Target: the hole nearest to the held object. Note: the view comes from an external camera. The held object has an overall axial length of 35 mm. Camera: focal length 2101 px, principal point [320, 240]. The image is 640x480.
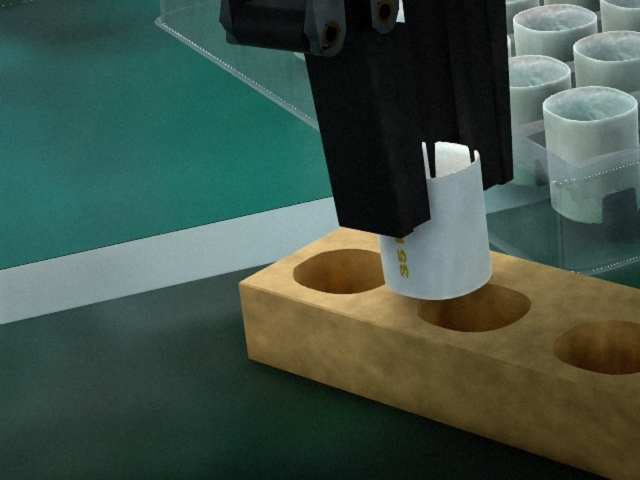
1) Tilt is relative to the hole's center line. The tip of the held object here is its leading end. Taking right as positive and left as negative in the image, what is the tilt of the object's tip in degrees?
2.0°
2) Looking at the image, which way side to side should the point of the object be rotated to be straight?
Left
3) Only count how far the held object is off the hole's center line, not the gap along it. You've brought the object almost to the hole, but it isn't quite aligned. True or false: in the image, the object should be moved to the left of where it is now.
False
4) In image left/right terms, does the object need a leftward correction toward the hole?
No
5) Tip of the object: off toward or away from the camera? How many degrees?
Toward, 2.0°
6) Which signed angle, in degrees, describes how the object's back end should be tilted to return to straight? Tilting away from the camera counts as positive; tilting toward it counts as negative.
-2.0°
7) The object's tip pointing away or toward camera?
toward
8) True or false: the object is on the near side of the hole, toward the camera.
False
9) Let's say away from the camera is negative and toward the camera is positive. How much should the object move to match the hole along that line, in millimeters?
+3.6 mm
